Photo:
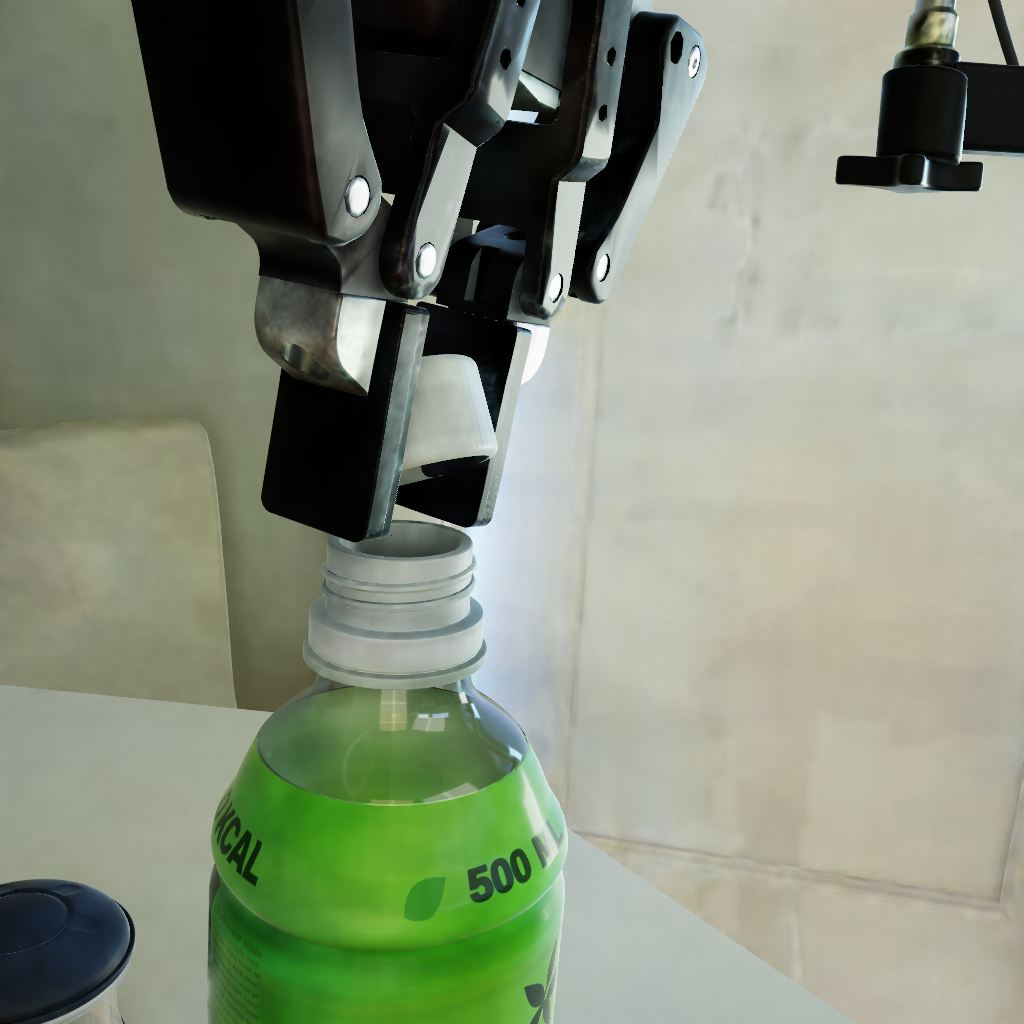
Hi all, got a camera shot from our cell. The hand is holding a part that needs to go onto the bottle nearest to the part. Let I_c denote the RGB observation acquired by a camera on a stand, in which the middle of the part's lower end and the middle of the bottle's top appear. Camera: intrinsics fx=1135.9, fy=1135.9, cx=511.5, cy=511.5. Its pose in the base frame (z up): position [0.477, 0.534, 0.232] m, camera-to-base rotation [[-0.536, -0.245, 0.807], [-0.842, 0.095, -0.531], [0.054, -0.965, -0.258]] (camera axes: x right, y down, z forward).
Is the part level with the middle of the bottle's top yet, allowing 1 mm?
No
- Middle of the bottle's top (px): [400, 538]
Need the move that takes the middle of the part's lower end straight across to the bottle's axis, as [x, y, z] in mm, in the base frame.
[1.2, 1.7, 0.0]
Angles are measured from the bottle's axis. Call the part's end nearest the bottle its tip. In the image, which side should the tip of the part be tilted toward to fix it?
Left
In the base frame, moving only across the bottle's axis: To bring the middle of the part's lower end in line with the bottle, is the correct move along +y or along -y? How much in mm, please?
+y, 2 mm
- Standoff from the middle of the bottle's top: 12 mm
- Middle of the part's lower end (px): [414, 474]
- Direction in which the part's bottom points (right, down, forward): [0.24, 0.97, -0.04]
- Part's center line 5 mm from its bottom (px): [407, 446]
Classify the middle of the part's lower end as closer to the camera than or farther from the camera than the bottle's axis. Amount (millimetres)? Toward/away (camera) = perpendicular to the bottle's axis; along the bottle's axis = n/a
0 mm
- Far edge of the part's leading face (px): [421, 481]
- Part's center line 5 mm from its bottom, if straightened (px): [415, 446]
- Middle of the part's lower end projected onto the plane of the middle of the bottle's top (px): [412, 539]
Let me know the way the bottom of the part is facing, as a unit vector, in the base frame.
[-0.40, -0.09, -0.91]
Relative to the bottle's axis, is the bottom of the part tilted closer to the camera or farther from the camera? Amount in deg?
Closer, 19 degrees
